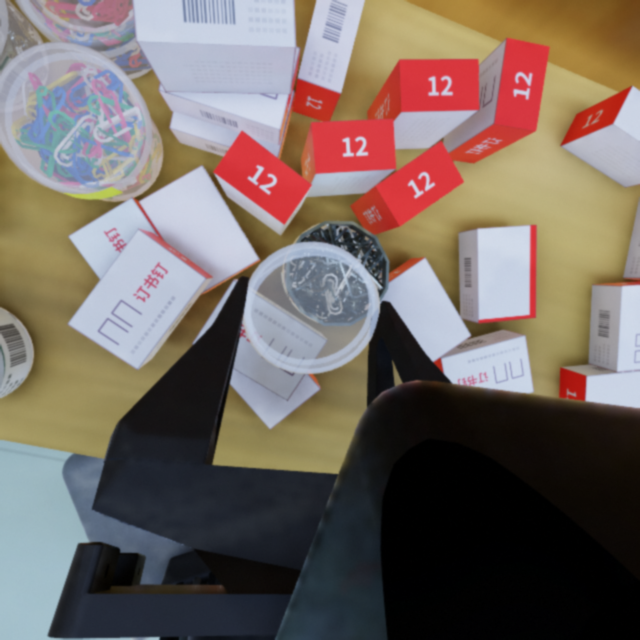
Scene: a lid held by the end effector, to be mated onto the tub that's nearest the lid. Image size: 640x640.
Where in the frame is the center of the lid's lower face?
(310, 307)
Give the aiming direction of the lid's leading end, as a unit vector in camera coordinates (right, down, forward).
[-0.13, -0.40, 0.91]
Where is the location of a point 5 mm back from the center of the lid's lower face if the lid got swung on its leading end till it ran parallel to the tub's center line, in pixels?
(312, 308)
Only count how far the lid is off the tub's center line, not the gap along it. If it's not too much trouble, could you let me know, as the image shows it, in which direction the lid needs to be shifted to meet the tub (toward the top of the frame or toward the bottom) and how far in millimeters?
Toward the top of the frame, 13.7 mm
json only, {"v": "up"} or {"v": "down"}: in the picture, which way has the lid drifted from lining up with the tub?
{"v": "down"}
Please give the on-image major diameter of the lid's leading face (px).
132
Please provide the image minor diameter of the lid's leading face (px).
122
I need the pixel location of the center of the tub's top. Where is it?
(338, 274)
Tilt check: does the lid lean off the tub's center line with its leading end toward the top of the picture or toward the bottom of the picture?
Up
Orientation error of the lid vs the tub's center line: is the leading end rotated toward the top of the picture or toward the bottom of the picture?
Up
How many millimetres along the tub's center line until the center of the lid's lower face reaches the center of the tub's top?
Can't tell exactly from nearly end-on: roughly 2 to 20 mm. A side view would settle it.
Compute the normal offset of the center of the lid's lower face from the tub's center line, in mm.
20.1
